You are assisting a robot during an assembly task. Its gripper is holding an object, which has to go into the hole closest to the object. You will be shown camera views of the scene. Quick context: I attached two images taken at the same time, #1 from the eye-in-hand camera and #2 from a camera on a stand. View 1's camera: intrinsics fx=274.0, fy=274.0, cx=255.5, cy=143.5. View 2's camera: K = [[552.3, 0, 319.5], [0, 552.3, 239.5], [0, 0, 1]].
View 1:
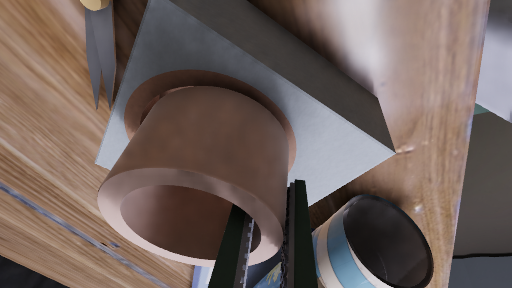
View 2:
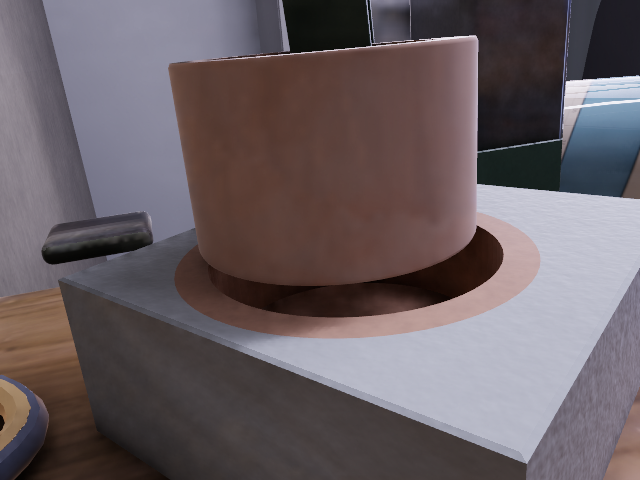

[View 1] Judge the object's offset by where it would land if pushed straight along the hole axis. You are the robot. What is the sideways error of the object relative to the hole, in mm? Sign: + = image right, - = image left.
+4 mm
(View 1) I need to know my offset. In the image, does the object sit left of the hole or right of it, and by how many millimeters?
Right of it, 4 mm
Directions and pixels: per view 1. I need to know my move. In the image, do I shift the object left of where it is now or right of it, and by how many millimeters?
Left of it, 4 mm
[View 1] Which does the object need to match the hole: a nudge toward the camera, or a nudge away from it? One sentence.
It needs a nudge away from the camera.
